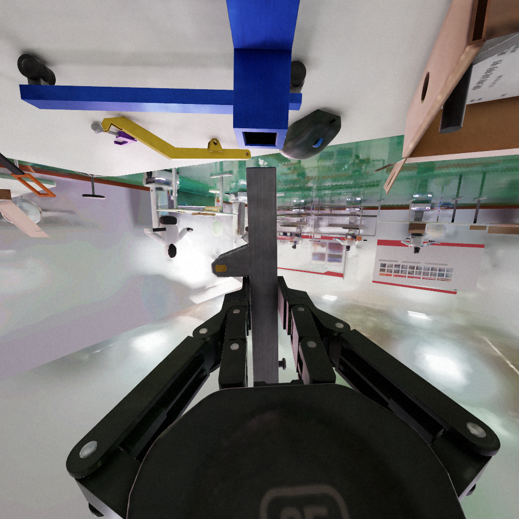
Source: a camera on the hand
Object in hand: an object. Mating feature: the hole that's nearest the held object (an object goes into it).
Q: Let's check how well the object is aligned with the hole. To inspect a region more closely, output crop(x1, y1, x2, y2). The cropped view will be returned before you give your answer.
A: crop(170, 80, 340, 250)
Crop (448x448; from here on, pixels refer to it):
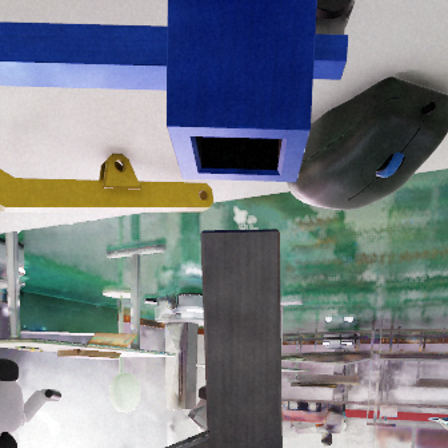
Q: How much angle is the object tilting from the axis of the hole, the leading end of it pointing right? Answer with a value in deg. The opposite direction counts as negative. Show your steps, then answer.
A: Leading end at (238, 239)
50 mm back along its center line: (243, 426)
If it were straight, that would be at (232, 426)
The difference has a component of 10.3 px right
At about 3.54 px/mm, that's 10.3 / 3.54 = 2.9 mm
Its back end leans asin(2.9 / 50) = 3° that way, so its leading end points left
So: -3
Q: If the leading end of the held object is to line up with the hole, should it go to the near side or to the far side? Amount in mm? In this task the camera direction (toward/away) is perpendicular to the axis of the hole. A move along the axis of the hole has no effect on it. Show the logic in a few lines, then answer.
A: Leading end at (238, 239), hole at (238, 157)
Gap along the axis ≈ 17.6 mm
Pushed straight in, it lands at (240, 168)
Its miss has a component of 10.7 px to the far side
Scale that way ≈ 1.56 px/mm
Offset = 10.7 / 1.56 = 6.9 mm
So: near side, 6.9 mm
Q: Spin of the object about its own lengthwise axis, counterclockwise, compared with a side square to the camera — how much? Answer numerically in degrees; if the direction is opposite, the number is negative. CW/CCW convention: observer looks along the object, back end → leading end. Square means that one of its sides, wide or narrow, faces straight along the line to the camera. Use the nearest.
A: -3
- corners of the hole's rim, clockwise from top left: (192, 137), (284, 139), (278, 174), (199, 172)
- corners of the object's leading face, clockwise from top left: (200, 229), (280, 228), (272, 247), (202, 248)
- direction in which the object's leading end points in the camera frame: [-0.03, -0.98, -0.17]
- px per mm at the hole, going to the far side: 1.6
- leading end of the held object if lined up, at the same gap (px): (236, 231)
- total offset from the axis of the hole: 6.9 mm
